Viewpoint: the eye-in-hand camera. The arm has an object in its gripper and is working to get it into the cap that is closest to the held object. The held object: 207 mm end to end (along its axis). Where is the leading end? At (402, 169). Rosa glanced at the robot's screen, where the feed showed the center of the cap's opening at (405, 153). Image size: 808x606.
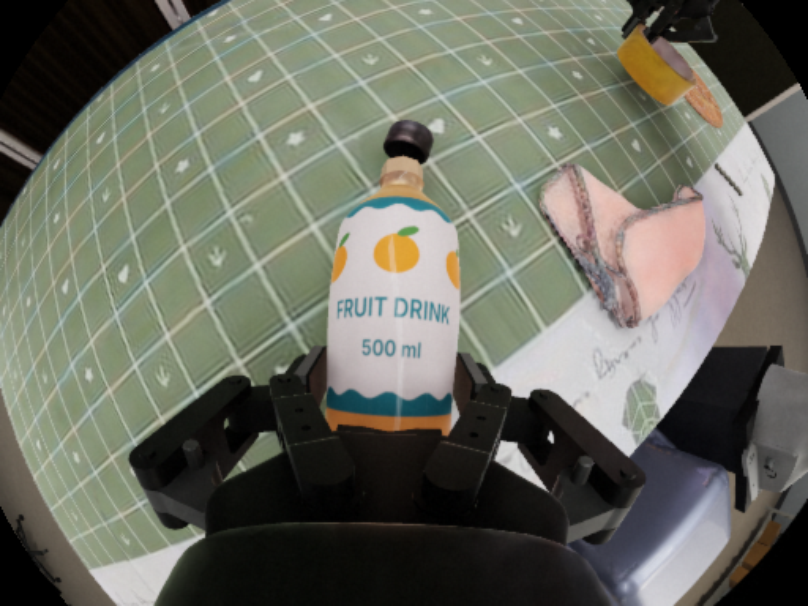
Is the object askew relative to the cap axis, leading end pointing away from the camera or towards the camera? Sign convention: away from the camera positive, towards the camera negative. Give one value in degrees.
+11
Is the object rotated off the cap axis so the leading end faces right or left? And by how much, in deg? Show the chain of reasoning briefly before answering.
Leading end at (402, 169)
50 mm back along its center line: (397, 242)
If it were straight, that would be at (376, 243)
The difference has a component of 19.0 px right
At about 1.84 px/mm, that's 19.0 / 1.84 = 10.3 mm
Its tail end leans asin(10.3 / 50) = 12° that way, so its leading end points left
Answer: 12° left
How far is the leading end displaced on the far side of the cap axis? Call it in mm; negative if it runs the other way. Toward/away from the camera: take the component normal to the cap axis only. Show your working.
Leading end at (402, 169), cap at (405, 153)
Gap along the axis ≈ 13.2 mm
Pushed straight in, it lands at (408, 152)
Its miss has a component of 2.4 px towards the camera
Scale that way ≈ 0.85 px/mm
Offset = 2.4 / 0.85 = 2.8 mm
Answer: -2.8
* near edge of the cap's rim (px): (409, 142)
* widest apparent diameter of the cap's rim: 42 px
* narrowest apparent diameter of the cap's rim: 22 px
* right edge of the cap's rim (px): (424, 160)
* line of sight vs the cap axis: 57°
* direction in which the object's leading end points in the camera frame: [0.05, -0.97, 0.26]
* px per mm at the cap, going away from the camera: 0.8
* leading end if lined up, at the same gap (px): (399, 170)
